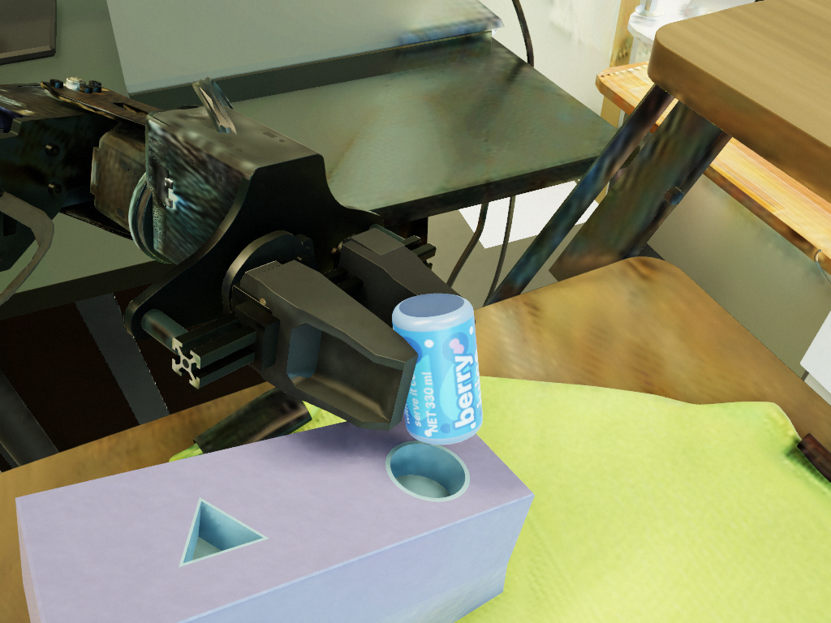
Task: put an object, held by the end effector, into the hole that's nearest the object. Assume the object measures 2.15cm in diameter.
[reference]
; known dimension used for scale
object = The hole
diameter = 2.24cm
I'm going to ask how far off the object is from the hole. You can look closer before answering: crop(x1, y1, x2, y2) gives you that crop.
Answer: crop(290, 230, 640, 580)
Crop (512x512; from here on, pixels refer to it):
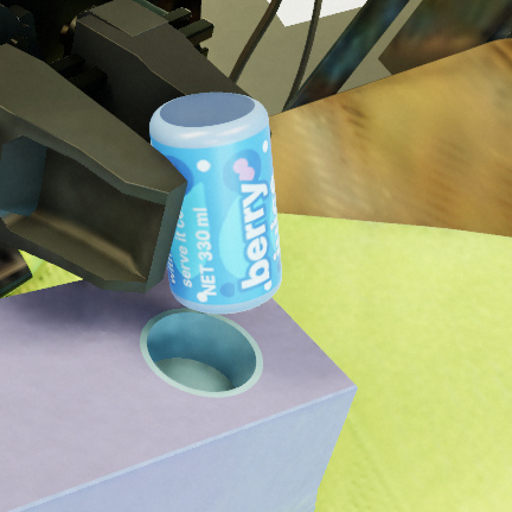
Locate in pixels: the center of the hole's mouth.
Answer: [201, 350]
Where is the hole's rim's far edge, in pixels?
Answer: [211, 316]
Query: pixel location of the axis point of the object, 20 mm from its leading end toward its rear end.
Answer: [216, 195]
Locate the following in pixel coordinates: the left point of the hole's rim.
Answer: [147, 333]
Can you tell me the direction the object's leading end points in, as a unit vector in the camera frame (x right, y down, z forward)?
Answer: [0.11, 0.93, 0.34]
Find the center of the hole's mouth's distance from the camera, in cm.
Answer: 20.5 cm
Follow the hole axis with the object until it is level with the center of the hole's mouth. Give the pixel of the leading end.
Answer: [208, 354]
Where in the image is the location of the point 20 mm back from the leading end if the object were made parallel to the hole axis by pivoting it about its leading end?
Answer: [251, 205]
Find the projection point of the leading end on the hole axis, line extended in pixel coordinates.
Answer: [219, 287]
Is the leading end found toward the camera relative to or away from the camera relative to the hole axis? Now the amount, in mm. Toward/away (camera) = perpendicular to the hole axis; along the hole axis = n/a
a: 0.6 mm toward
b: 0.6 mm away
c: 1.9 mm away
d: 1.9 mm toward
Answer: a
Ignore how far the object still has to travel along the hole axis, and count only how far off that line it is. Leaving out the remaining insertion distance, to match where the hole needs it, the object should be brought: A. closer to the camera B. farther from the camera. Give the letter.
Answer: B
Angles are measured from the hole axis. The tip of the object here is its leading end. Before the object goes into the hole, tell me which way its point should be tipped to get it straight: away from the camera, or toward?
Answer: Away
